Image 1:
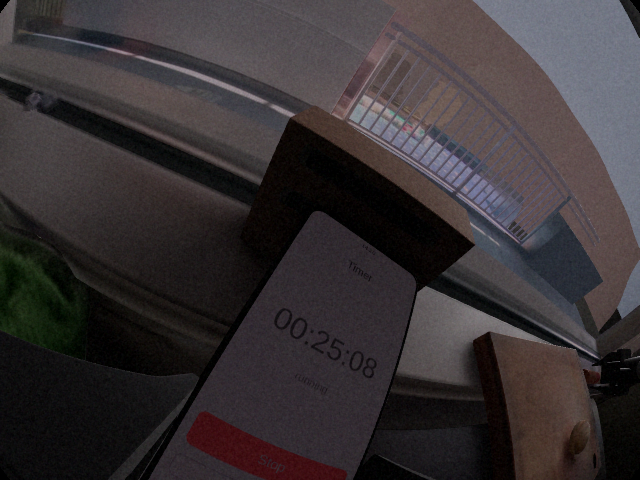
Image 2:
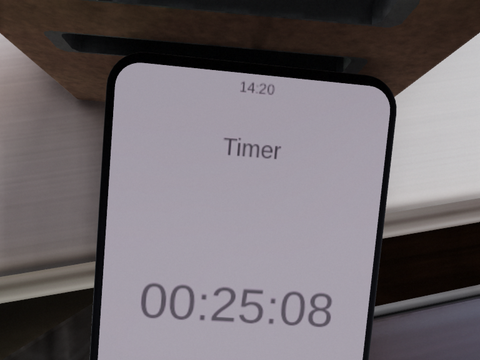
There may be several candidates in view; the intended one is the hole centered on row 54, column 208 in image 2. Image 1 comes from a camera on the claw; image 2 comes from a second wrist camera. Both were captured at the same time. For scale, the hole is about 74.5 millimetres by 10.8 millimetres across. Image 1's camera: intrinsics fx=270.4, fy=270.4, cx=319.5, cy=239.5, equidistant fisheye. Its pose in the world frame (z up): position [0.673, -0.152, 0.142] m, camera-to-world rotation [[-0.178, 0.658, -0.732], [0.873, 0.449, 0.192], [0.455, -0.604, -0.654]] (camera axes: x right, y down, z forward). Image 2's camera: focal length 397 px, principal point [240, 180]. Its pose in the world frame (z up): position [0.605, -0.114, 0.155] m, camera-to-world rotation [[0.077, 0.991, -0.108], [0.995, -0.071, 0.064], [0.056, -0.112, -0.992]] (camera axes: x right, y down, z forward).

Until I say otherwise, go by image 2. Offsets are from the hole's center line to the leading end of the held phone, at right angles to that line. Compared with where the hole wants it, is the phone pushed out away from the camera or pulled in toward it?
Pulled in
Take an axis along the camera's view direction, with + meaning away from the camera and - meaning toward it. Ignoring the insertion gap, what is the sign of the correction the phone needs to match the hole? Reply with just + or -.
+
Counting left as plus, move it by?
12.9 mm
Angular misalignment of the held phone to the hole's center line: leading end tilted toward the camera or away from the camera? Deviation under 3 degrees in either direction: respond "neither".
Toward
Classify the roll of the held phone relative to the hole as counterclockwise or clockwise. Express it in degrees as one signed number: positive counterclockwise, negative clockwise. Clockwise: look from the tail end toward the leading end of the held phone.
-3
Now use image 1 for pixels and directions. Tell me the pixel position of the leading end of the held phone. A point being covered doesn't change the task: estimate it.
[366, 244]
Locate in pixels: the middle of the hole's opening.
[345, 232]
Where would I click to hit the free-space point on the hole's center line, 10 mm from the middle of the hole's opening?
[340, 243]
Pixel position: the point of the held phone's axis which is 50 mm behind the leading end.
[333, 325]
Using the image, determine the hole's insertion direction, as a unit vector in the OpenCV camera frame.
[0.31, -0.58, 0.75]
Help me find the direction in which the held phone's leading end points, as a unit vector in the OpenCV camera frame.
[0.39, -0.68, 0.62]
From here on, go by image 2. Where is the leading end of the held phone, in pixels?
[257, 66]
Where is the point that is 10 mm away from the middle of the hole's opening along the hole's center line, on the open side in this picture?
[205, 90]
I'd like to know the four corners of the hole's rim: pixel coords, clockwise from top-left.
[58, 32], [353, 58], [341, 74], [74, 51]
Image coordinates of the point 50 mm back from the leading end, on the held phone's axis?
[240, 258]
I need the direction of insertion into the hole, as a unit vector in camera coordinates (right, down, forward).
[0.07, -0.99, 0.12]
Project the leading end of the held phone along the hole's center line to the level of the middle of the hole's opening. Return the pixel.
[258, 52]
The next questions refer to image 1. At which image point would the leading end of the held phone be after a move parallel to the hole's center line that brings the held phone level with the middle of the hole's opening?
[368, 240]
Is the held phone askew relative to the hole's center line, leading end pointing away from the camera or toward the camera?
Toward
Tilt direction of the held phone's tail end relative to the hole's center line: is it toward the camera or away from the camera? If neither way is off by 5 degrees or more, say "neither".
Away
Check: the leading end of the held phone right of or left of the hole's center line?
Right
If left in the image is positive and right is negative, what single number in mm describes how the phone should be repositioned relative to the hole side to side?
+13.5 mm
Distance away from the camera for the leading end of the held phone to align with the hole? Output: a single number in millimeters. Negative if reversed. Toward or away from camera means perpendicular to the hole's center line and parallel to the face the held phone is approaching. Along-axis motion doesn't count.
-0.1
